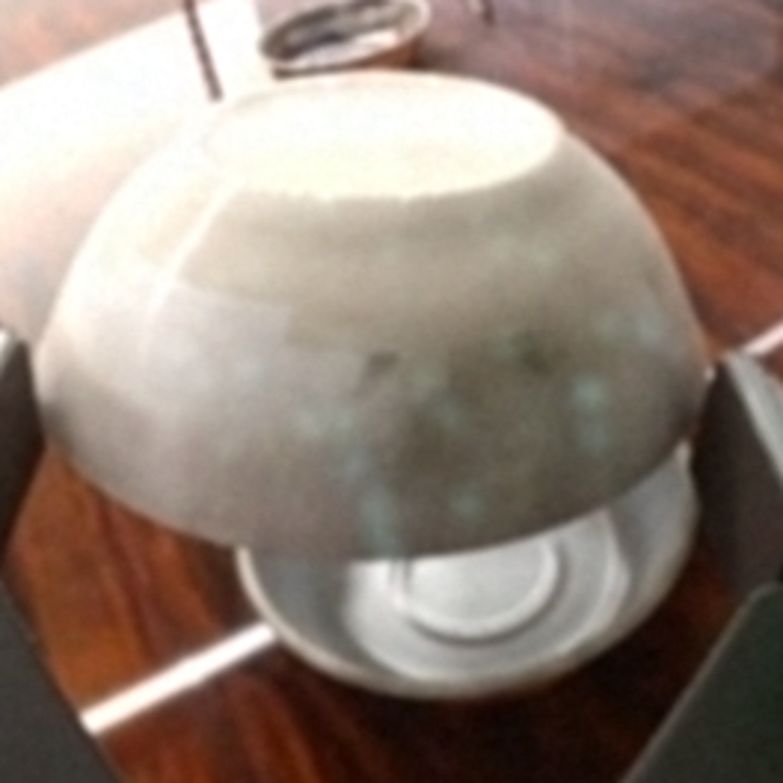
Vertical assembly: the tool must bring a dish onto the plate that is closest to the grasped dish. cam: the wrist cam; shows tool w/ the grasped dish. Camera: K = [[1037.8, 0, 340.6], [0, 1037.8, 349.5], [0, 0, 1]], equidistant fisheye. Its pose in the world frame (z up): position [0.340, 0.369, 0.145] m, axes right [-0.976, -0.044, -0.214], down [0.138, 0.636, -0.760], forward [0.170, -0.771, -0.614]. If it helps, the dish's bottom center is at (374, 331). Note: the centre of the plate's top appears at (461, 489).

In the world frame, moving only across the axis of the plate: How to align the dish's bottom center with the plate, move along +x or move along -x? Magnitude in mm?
8.7 mm -x

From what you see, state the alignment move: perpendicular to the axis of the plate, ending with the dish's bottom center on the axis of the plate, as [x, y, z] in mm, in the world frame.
[-8.7, 6.6, 0.0]

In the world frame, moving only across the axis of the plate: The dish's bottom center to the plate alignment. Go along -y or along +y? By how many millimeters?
6.6 mm +y

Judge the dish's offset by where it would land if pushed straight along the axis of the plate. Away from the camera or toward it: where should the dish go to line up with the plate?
Toward it

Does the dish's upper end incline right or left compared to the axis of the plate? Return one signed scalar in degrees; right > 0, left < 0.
12

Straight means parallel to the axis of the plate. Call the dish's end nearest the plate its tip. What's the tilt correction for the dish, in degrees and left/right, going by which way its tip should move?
12° right

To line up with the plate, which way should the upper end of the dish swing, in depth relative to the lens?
Toward the lens

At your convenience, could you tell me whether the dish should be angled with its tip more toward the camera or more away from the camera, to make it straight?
Away

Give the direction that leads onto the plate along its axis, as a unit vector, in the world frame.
[0.00, 0.00, -1.00]

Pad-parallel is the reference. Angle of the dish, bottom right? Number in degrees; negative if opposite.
2
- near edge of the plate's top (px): (509, 687)
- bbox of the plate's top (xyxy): [233, 337, 700, 692]
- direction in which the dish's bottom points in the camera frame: [0.01, 0.85, 0.52]
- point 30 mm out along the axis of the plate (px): (432, 348)
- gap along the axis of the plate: 29.3 mm
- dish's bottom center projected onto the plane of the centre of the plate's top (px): (408, 467)
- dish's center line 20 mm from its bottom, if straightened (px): (345, 219)
